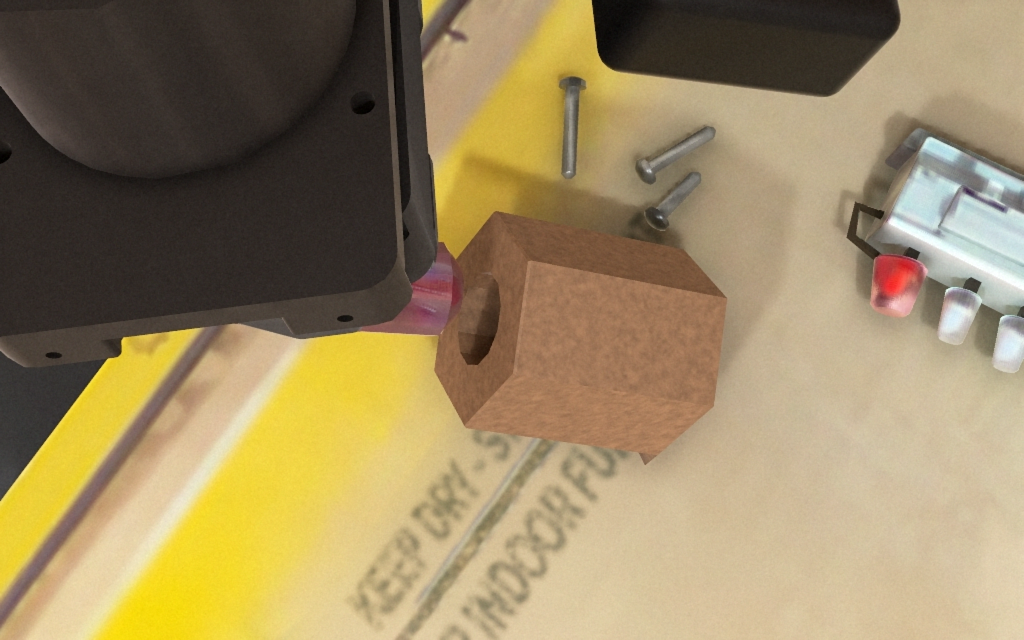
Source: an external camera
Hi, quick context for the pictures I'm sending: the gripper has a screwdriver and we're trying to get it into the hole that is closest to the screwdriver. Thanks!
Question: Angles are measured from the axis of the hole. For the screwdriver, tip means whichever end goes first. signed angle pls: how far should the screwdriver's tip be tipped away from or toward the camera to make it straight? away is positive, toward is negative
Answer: +5°
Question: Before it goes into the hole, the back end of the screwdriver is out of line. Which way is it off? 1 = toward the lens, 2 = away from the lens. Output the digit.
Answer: 2
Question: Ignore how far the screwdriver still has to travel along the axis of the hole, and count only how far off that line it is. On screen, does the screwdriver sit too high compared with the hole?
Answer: Yes
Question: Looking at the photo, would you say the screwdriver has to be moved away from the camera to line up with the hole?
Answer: Yes
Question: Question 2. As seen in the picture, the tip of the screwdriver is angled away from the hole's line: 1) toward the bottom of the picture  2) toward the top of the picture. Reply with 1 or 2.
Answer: 2
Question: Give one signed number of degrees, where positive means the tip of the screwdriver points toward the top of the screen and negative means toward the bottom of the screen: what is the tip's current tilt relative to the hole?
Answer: 6
